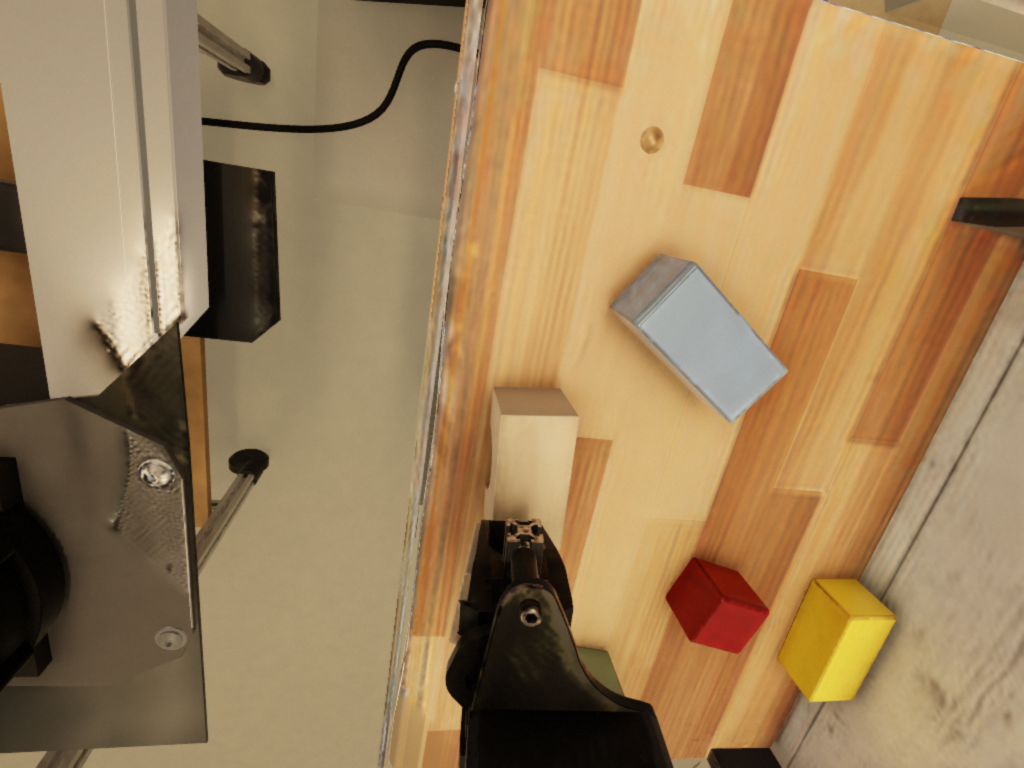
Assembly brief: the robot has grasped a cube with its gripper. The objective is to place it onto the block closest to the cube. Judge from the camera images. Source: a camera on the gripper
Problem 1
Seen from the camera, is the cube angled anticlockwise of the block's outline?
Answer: No
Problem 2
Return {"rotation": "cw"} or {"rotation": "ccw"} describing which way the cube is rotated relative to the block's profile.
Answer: {"rotation": "cw"}
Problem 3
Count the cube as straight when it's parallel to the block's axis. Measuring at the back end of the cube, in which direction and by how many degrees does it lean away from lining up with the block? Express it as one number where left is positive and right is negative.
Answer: +10°
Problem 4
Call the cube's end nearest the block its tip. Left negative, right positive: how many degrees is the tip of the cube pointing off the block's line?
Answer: 10°
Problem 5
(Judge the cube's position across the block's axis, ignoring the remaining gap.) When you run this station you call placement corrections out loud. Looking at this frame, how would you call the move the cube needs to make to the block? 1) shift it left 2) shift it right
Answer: 2
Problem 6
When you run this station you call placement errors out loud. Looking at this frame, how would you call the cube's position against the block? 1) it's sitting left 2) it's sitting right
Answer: 1
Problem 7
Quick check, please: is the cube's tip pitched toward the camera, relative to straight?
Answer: No
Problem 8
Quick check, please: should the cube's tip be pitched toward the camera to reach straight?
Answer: Yes
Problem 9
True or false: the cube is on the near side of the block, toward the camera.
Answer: False
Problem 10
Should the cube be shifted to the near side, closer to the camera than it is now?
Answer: Yes
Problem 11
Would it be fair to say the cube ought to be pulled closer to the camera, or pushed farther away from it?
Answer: pulled
